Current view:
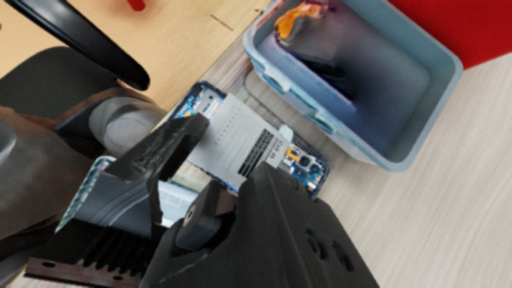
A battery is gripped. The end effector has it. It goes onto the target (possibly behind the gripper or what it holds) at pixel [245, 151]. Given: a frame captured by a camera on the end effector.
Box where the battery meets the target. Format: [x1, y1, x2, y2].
[130, 8, 410, 288]
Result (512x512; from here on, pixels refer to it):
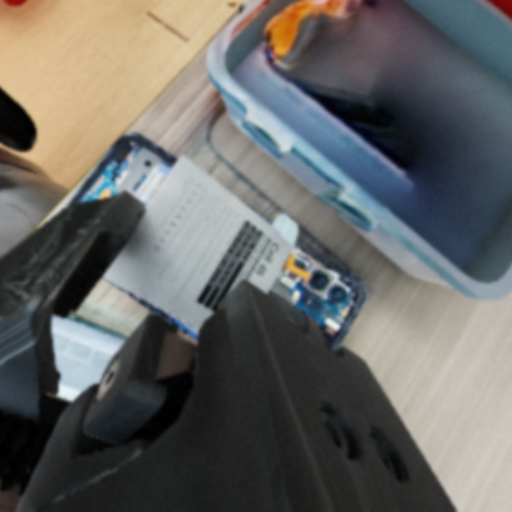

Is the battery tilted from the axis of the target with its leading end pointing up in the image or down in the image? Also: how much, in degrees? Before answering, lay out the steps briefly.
Leading end at (210, 258)
10 mm back along its center line: (217, 260)
If it were straight, that would be at (210, 256)
The difference has a component of 4.0 px down in the image
At about 2.33 px/mm, that's 4.0 / 2.33 = 1.7 mm
Its upper end leans asin(1.7 / 10) = 10° that way, so its leading end points up in the image
So: up, 10°

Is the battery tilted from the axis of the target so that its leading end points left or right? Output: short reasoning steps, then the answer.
Leading end at (210, 258)
10 mm back along its center line: (217, 260)
If it were straight, that would be at (210, 256)
The difference has a component of 7.6 px right
At about 2.34 px/mm, that's 7.6 / 2.34 = 3.2 mm
Its upper end leans asin(3.2 / 10) = 19° that way, so its leading end points left
So: left

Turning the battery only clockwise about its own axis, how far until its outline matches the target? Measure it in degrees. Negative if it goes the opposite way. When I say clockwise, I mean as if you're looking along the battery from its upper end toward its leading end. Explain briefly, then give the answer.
Across its leading end, its midline runs from (172, 317) to (245, 205)
Matched to the target, that would run from (171, 316) to (245, 206)
So it's rolled about 1° counterclockwise
So: 1

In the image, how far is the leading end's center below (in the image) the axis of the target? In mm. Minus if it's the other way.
-0.2
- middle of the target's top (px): (211, 262)
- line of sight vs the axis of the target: 5°
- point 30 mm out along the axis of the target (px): (211, 256)
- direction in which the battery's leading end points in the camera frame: [-0.39, -0.04, 0.92]
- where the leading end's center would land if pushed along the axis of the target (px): (210, 262)
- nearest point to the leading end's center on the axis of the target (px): (211, 259)
